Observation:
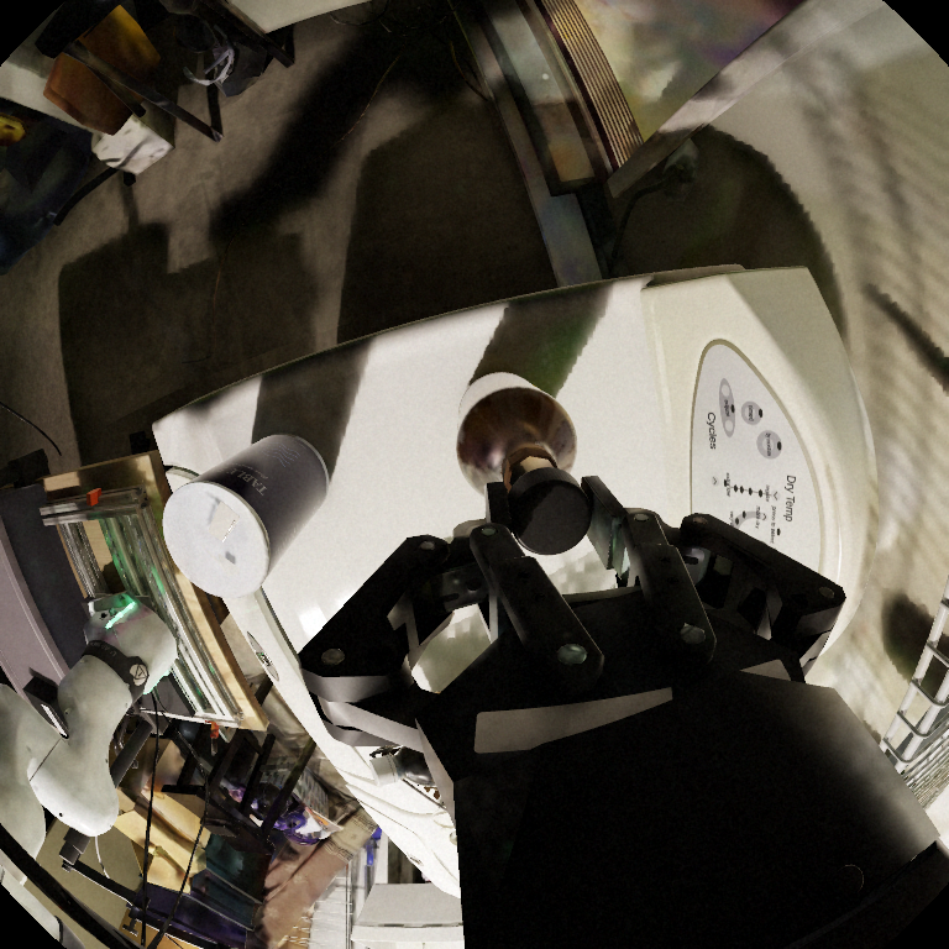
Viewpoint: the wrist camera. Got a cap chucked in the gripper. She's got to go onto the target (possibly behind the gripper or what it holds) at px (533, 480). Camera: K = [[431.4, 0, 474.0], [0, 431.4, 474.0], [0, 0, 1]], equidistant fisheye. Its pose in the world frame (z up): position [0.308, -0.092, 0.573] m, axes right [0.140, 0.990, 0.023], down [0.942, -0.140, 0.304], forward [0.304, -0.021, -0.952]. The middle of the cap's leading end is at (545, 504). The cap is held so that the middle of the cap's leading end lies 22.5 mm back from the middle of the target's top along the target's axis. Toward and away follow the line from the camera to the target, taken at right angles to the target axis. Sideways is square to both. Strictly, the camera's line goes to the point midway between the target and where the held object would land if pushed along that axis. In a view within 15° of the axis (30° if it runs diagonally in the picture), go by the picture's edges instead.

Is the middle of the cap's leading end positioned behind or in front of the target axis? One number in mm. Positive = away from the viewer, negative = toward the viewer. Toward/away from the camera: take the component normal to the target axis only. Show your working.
Leading end at (545, 504), target at (533, 480)
Gap along the axis ≈ 22.5 mm
Pushed straight on, it lands at (536, 485)
Its miss has a component of 5.3 px away from the viewer
Scale that way ≈ 2.12 px/mm
Offset = 5.3 / 2.12 = 2.5 mm
=> +2.5

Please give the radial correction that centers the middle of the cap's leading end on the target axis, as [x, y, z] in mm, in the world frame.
[-2.4, -0.8, 0.0]

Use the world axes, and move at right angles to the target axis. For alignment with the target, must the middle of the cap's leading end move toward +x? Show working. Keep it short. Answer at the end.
Move to the right ≈ 0.0 mm, along [-0.32, 0.95, 0.00]
Move away from the viewer ≈ -2.5 mm, along [0.95, 0.32, 0.00]
x: 0.0 × -0.32 + -2.5 × 0.95 = -2.4 mm
=> no

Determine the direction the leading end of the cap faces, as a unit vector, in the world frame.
[-0.03, 0.00, -1.00]
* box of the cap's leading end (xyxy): [505, 467, 583, 538]
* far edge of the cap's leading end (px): (559, 535)
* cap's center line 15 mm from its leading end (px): (552, 520)
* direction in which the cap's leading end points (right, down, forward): [-0.03, -0.33, 0.94]
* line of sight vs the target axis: 21 deg
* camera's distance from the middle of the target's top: 19.0 cm
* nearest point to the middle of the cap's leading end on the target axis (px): (542, 498)
